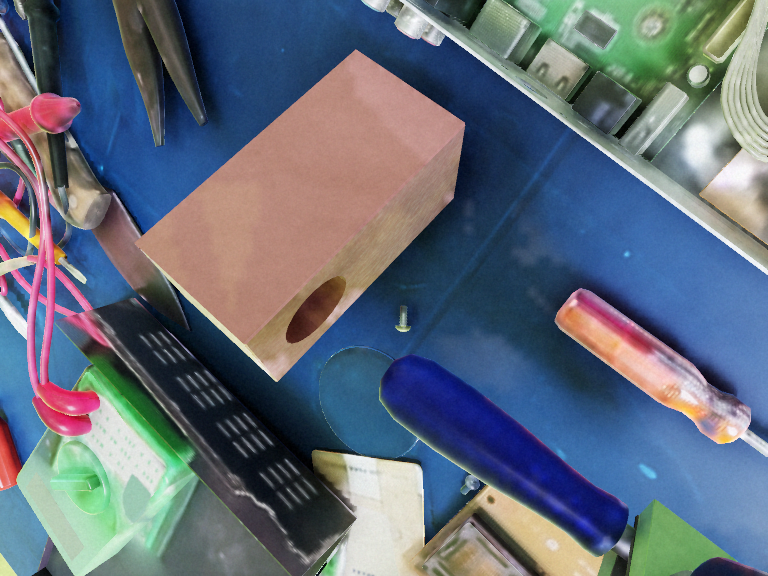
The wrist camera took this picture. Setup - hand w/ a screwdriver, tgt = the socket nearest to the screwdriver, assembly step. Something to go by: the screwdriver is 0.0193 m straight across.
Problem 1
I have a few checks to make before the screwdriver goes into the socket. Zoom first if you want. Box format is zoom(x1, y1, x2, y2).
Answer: zoom(210, 176, 610, 576)
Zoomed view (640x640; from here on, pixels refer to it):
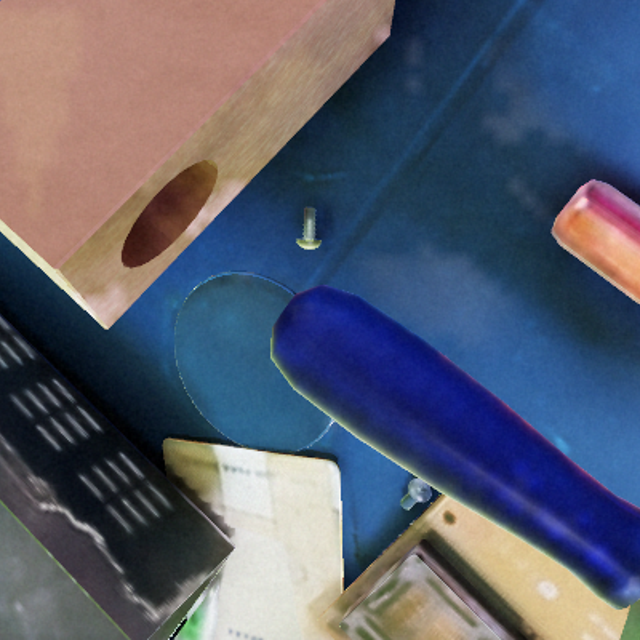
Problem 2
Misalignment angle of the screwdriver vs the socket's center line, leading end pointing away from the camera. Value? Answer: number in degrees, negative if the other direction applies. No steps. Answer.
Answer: -7.6
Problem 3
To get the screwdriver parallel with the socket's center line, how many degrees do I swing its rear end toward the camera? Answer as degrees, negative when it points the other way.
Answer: 7.6
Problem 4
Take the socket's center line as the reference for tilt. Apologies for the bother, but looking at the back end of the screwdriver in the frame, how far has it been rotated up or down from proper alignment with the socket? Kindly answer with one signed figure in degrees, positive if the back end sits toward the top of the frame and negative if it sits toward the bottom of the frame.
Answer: +5.0°
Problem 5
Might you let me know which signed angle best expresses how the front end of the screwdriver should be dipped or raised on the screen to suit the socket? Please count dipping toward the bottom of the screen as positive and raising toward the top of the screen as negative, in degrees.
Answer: -5.0°
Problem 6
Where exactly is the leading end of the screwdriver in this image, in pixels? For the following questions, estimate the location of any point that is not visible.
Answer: (284, 311)
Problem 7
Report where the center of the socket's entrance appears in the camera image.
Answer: (171, 214)
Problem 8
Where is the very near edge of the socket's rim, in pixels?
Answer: (152, 198)
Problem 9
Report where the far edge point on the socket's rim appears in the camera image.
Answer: (187, 228)
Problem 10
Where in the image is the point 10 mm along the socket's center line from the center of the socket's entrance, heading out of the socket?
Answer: (212, 250)
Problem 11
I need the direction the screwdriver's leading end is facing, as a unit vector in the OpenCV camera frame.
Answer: [-0.81, -0.57, 0.13]
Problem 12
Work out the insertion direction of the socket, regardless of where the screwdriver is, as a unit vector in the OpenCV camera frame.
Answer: [-0.75, -0.61, 0.27]
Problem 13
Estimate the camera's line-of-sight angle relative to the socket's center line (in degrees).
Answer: 70.7°
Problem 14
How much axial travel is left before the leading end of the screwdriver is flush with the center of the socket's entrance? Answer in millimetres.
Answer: 26.4 mm
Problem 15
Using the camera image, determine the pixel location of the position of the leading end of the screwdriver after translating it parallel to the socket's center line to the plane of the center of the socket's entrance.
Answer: (171, 214)
